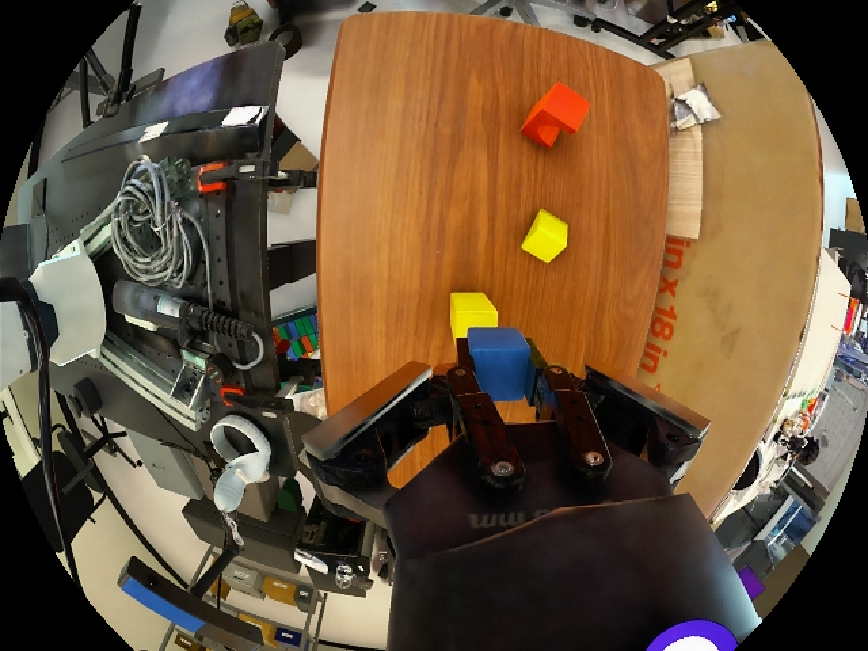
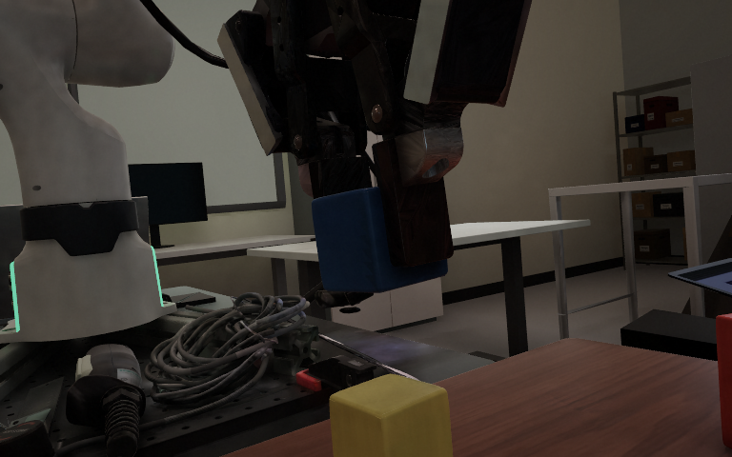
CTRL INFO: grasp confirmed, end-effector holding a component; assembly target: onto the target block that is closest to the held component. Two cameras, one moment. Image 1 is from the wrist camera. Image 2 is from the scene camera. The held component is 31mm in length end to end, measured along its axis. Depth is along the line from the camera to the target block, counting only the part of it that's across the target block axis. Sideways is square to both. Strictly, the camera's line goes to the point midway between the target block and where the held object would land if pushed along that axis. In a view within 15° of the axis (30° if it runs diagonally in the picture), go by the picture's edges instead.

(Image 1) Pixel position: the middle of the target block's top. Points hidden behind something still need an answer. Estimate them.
(476, 331)
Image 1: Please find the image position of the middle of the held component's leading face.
(490, 350)
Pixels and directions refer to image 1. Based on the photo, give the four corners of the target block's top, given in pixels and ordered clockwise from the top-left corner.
(456, 311), (498, 310), (496, 350), (455, 351)
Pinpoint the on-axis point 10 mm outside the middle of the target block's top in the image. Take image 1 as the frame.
(479, 336)
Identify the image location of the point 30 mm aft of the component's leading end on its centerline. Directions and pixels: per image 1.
(498, 376)
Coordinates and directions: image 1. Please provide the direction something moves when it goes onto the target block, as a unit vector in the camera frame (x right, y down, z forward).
[-0.01, -0.31, 0.95]
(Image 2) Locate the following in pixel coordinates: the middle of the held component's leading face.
(385, 283)
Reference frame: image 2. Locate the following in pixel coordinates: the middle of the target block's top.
(387, 390)
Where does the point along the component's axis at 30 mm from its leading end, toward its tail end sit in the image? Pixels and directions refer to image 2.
(372, 192)
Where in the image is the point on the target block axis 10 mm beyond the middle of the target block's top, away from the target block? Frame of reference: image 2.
(384, 360)
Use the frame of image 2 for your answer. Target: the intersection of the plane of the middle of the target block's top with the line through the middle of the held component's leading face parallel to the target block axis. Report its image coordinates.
(394, 391)
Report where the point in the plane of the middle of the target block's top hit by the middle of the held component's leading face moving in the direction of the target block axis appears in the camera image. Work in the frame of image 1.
(481, 330)
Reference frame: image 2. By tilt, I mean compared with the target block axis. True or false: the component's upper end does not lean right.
true
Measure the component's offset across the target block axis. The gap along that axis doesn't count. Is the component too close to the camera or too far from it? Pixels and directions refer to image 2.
Too close
